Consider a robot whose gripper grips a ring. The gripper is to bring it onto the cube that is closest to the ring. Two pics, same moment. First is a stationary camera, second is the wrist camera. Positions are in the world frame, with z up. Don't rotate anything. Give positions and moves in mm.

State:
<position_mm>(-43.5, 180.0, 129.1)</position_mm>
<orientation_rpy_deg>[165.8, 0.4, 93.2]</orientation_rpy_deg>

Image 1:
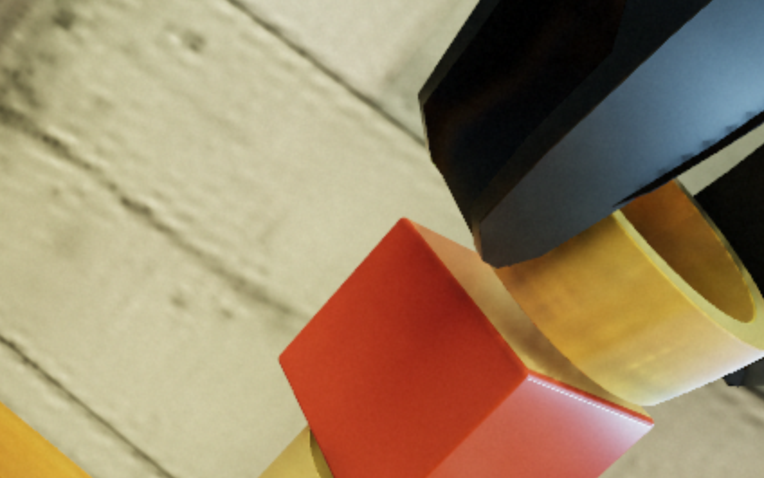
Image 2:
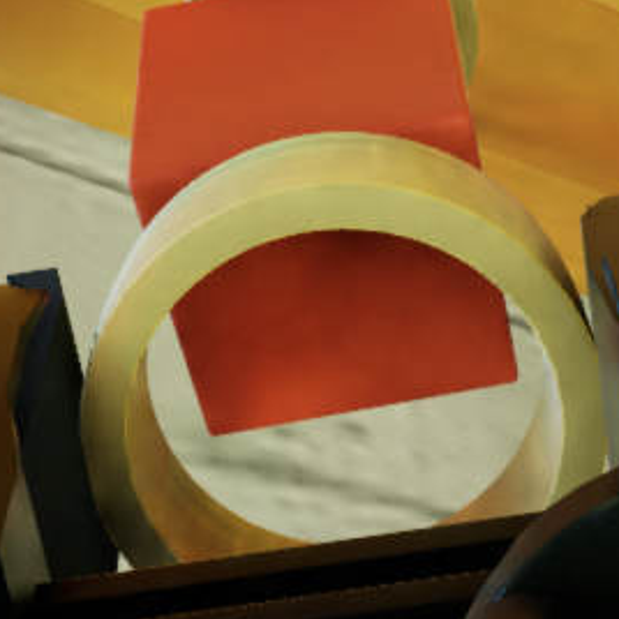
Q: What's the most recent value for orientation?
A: [165.8, 0.4, 93.2]
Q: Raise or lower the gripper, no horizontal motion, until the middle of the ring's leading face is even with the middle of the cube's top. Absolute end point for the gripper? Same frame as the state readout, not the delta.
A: (-43.5, 180.0, 120.8)
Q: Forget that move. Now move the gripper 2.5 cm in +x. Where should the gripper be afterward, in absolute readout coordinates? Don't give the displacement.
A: (-18.5, 180.0, 129.1)
